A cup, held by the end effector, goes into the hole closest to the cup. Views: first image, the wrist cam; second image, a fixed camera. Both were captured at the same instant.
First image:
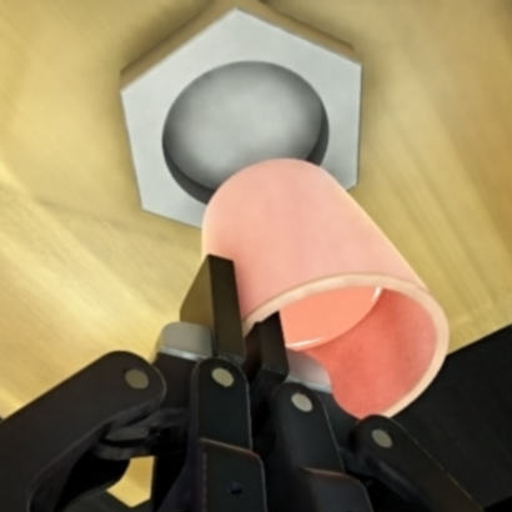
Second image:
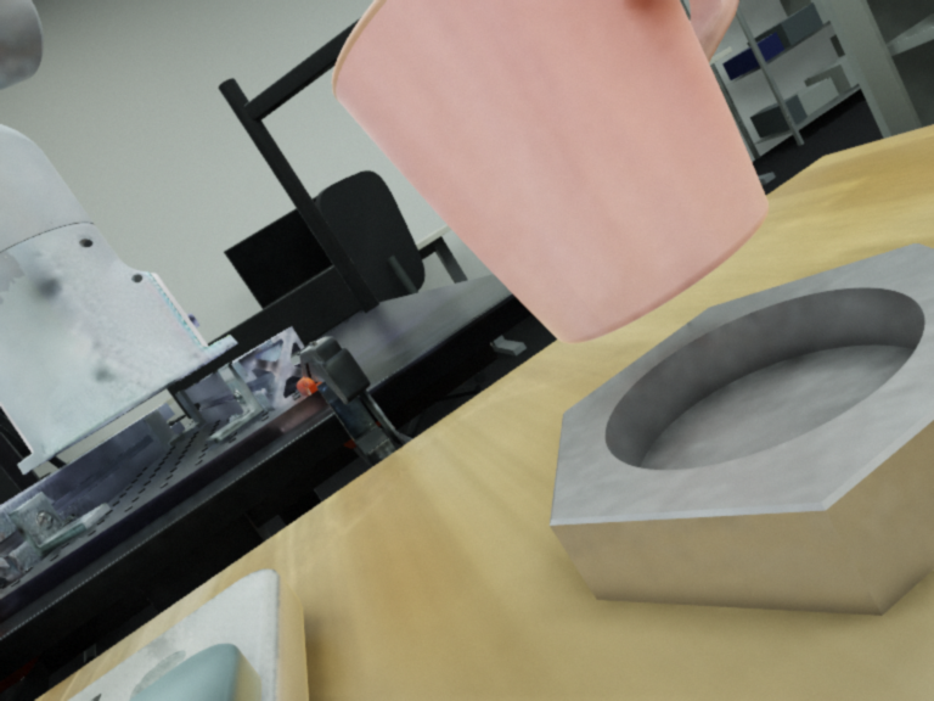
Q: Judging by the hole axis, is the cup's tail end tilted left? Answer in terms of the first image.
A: no
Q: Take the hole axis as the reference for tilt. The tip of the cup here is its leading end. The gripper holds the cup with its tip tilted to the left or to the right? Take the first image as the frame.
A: The tip is tilted to the left.
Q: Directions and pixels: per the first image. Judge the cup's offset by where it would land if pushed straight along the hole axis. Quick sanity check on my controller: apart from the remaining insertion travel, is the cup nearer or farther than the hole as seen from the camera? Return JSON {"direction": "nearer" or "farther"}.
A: {"direction": "farther"}
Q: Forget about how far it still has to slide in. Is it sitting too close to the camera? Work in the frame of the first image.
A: No
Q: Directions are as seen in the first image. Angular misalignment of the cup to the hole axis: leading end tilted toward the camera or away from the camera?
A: toward
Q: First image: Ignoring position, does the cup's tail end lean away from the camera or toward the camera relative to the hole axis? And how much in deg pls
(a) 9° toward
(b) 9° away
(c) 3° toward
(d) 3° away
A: d
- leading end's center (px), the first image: (272, 218)
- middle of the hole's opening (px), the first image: (246, 141)
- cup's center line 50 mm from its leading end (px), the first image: (314, 325)
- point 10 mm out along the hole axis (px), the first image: (249, 156)
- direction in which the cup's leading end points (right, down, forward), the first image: [-0.18, -0.64, 0.74]
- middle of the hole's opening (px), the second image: (746, 371)
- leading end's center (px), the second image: (660, 278)
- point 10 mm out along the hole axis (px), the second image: (720, 323)
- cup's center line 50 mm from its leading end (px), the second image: (516, 66)
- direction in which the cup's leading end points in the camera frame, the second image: [0.59, 0.80, 0.11]
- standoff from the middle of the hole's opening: 17 mm
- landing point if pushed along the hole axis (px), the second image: (700, 350)
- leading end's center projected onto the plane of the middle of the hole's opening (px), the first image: (265, 190)
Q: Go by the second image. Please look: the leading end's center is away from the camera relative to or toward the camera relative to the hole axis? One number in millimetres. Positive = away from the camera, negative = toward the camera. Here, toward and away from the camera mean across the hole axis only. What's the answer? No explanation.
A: +20
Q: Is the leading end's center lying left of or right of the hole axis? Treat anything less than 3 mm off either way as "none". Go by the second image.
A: left
